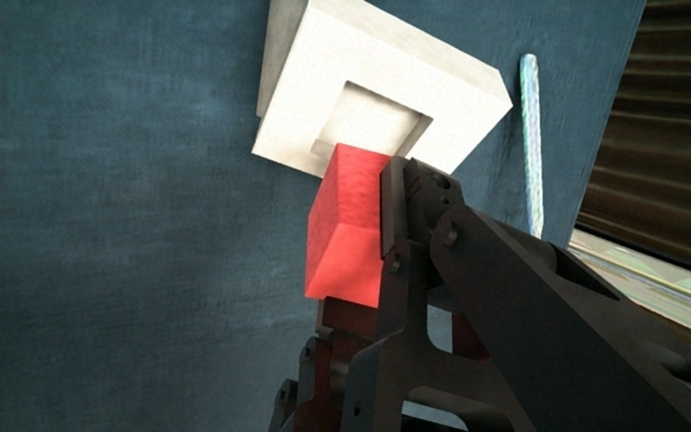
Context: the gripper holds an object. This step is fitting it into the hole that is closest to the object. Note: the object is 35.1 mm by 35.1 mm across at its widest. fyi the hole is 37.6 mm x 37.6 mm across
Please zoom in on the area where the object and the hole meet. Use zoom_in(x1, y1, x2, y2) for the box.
zoom_in(170, 0, 500, 330)
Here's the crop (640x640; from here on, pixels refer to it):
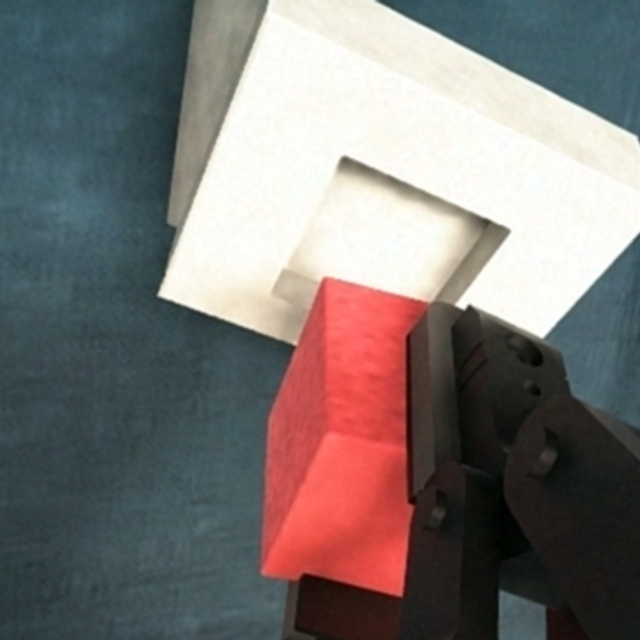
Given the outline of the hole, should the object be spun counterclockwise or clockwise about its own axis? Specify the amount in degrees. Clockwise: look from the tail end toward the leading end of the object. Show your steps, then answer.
Across its leading end, its midline runs from (293, 352) to (474, 394)
Matched to the hole, that would run from (297, 343) to (469, 401)
So it's rolled about 7° counterclockwise
Final answer: 7° clockwise
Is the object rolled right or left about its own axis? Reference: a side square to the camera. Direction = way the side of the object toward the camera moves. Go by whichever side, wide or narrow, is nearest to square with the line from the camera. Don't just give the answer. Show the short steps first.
Across its leading end, its midline runs from (293, 352) to (474, 394)
Square to the camera, that would run from (290, 383) to (483, 363)
So it's rolled about 25° right
Final answer: right
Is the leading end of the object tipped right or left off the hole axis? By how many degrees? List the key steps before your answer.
Leading end at (386, 373)
30 mm back along its center line: (399, 505)
If it were straight, that would be at (387, 510)
The difference has a component of 12.3 px right
At about 6.44 px/mm, that's 12.3 / 6.44 = 1.9 mm
Its tail end leans asin(1.9 / 30) = 4° that way, so its leading end points left
Final answer: 4° left
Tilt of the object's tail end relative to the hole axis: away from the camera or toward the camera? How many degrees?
2° toward
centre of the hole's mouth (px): (385, 263)
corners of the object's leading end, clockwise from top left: (323, 273), (518, 324), (436, 453), (267, 418)
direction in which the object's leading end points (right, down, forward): [-0.03, -0.72, 0.69]
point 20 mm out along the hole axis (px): (385, 328)
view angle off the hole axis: 38°
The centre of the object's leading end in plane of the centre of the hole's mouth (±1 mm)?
no
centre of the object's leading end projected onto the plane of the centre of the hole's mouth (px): (386, 262)
